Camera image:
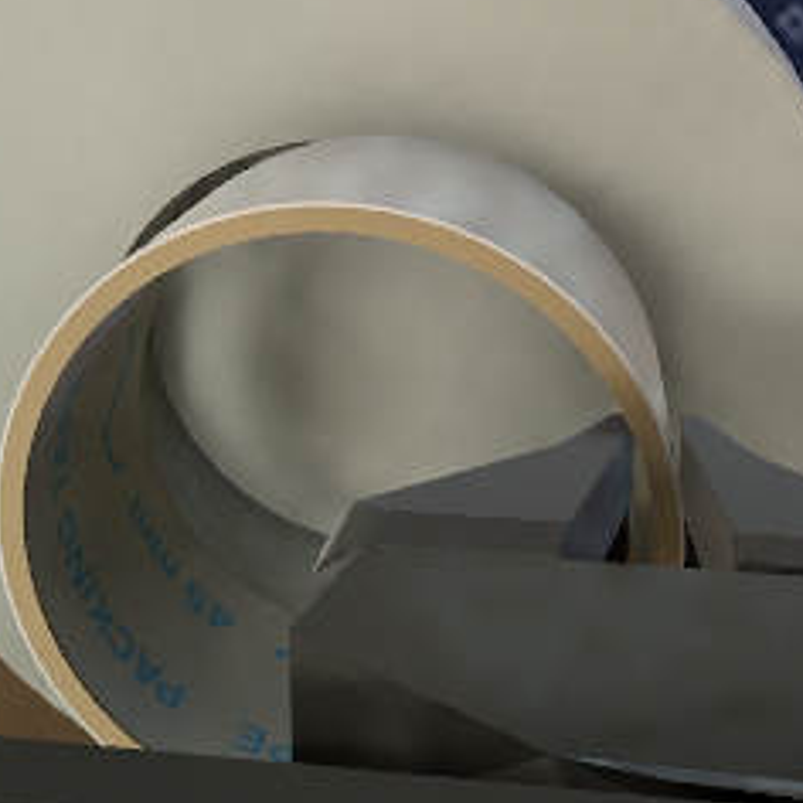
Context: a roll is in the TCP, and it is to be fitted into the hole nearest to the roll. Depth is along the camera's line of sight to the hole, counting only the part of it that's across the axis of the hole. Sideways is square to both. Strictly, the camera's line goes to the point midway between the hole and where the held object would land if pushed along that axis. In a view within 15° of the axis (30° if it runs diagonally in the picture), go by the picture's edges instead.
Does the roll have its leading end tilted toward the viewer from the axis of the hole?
no

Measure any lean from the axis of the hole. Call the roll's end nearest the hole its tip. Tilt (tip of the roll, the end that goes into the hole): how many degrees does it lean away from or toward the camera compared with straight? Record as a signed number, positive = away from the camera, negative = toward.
5°

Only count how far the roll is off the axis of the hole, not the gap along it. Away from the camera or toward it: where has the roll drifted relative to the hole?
Toward it

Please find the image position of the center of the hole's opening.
(356, 400)

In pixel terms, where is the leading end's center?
(387, 405)

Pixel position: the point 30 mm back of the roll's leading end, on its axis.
(355, 488)

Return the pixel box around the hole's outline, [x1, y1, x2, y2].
[95, 140, 626, 631]

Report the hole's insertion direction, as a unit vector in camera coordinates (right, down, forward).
[0.10, -0.29, 0.95]

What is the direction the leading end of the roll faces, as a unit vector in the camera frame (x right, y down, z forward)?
[0.06, -0.21, 0.98]

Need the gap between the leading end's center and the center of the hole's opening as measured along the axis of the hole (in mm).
6.4 mm

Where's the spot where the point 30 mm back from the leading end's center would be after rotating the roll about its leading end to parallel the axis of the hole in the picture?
(347, 506)

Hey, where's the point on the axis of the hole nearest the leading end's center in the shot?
(348, 418)

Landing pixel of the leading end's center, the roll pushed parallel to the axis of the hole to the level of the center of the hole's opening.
(394, 387)
